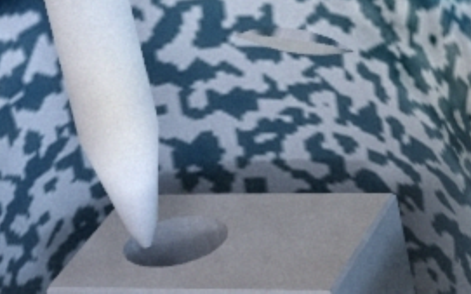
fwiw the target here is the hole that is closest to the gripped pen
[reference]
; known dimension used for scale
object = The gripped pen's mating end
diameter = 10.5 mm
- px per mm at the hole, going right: 7.5

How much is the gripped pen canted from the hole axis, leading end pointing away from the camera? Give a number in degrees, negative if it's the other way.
-4

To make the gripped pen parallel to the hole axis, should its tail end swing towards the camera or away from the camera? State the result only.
towards

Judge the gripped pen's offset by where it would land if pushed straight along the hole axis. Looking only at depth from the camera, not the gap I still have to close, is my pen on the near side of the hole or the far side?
It's on the near side.

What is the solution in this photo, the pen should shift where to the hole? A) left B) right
B

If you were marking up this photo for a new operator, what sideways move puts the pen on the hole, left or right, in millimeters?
Right, 3.8 mm
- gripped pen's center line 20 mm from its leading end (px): [112, 104]
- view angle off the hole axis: 65 deg
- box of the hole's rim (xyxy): [122, 216, 228, 267]
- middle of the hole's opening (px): [175, 241]
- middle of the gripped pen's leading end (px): [146, 245]
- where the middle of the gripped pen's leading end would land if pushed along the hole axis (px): [148, 253]
